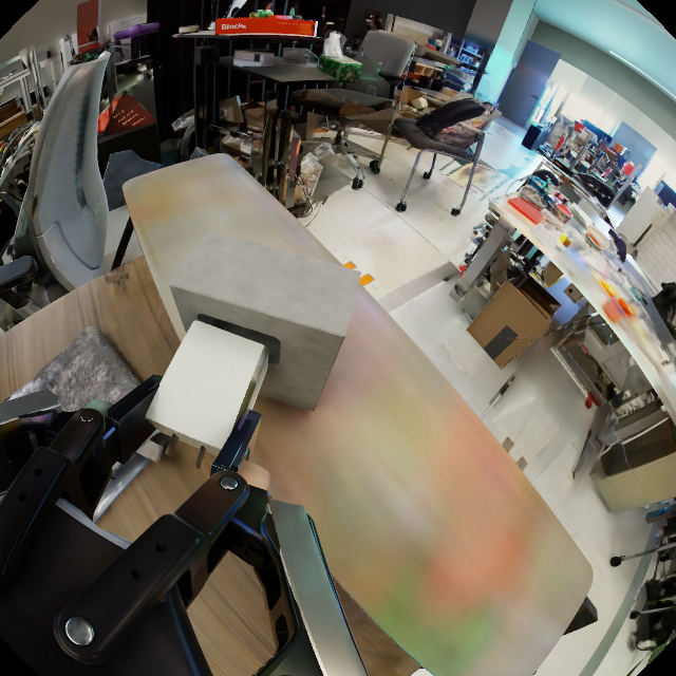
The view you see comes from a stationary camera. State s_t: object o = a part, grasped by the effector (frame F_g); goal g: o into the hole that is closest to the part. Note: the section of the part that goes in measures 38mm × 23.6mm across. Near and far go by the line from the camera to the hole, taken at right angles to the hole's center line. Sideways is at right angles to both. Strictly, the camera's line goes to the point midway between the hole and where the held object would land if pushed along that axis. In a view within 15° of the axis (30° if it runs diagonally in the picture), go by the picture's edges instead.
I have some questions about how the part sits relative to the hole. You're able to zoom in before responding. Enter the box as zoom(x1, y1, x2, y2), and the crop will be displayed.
zoom(120, 260, 390, 530)
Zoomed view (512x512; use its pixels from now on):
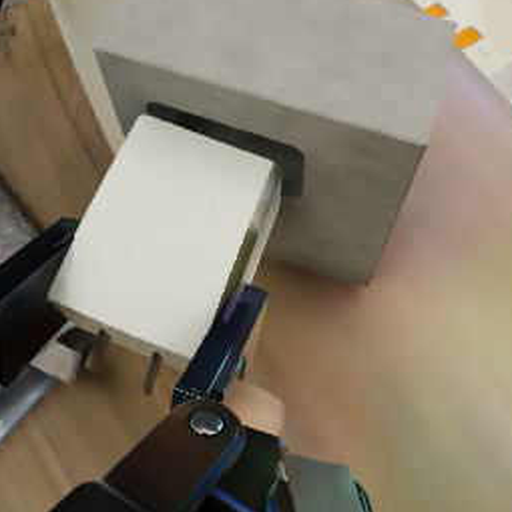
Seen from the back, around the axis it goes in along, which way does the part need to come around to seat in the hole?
Counterclockwise
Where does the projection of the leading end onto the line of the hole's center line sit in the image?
(222, 157)
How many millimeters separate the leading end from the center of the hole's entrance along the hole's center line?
1.4 mm
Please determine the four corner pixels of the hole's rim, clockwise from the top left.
(142, 98), (305, 148), (301, 201), (159, 155)
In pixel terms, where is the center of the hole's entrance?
(224, 152)
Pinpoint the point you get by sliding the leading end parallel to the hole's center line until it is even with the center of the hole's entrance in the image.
(212, 156)
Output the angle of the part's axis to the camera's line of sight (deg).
63.5
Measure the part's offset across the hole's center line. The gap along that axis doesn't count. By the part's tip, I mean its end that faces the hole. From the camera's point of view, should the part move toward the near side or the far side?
Toward the near side.
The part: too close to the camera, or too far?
Too far
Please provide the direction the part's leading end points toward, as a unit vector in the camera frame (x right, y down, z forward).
[0.22, -0.79, 0.57]
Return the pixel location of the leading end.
(210, 161)
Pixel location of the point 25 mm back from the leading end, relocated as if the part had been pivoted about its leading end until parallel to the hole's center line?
(170, 251)
